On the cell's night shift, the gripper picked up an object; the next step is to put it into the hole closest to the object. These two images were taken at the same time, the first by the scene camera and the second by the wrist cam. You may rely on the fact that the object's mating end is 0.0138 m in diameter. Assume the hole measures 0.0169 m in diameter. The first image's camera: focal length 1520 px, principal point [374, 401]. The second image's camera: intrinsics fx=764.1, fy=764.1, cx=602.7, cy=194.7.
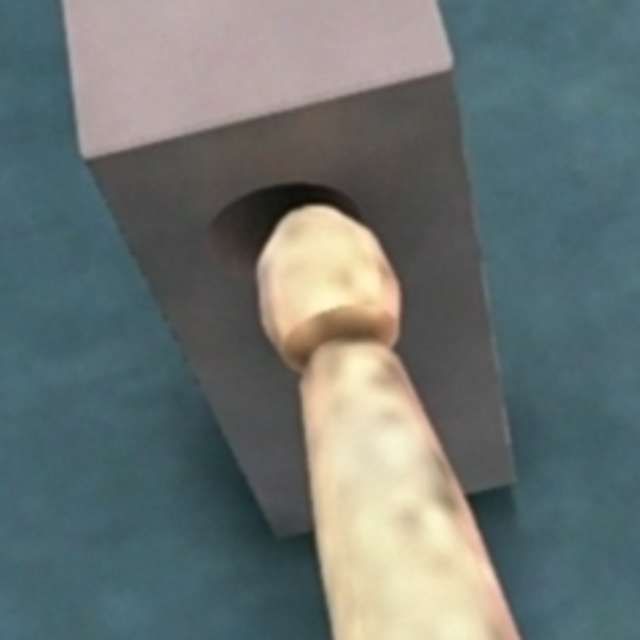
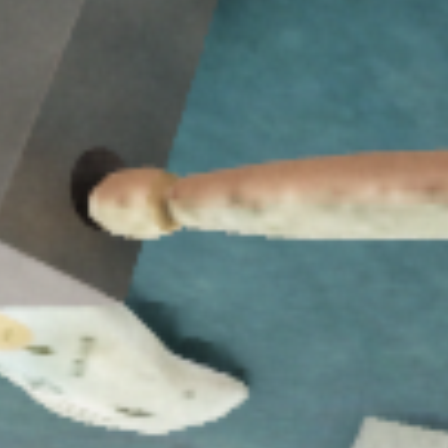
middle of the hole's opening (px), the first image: [284, 234]
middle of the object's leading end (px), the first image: [305, 216]
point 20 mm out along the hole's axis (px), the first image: [316, 393]
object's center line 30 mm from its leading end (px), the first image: [375, 462]
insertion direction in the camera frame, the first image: [-0.18, -0.85, 0.49]
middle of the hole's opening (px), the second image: [102, 188]
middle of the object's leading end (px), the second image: [94, 204]
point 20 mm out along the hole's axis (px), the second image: [197, 186]
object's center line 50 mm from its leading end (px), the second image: [336, 197]
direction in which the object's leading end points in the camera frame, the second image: [-0.99, 0.03, 0.14]
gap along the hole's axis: 2.1 mm
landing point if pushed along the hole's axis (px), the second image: [84, 204]
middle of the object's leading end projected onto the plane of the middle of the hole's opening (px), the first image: [302, 200]
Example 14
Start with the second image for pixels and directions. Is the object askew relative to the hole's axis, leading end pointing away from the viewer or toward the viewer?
away
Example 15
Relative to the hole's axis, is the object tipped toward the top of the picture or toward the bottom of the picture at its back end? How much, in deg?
0 deg
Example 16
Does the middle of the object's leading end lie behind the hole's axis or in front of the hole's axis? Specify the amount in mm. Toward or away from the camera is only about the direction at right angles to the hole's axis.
in front, 4.9 mm
